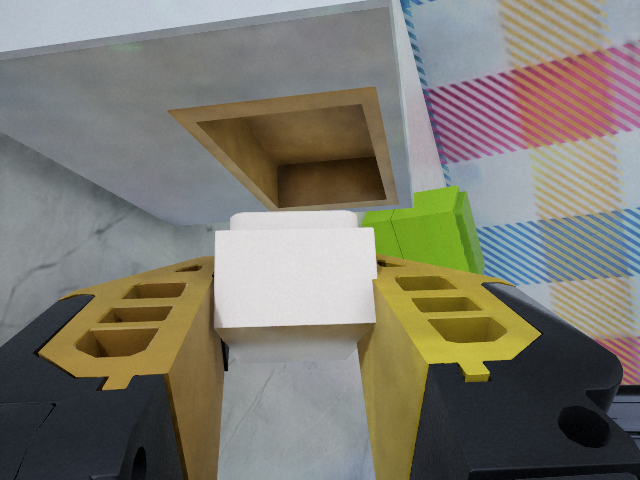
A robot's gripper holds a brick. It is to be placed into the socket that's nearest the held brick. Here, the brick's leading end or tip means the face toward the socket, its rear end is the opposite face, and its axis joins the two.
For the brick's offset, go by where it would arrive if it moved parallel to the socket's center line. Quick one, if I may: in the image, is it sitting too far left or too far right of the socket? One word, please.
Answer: left
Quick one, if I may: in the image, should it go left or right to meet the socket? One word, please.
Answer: right
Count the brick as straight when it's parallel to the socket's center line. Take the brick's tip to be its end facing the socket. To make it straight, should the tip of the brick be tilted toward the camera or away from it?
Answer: The tip should be tilted 5° toward the camera.
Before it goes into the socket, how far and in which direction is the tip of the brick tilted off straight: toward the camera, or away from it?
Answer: 5° away from the camera
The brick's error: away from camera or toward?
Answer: Away from the camera.
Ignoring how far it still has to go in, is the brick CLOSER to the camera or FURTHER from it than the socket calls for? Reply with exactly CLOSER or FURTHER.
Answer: FURTHER
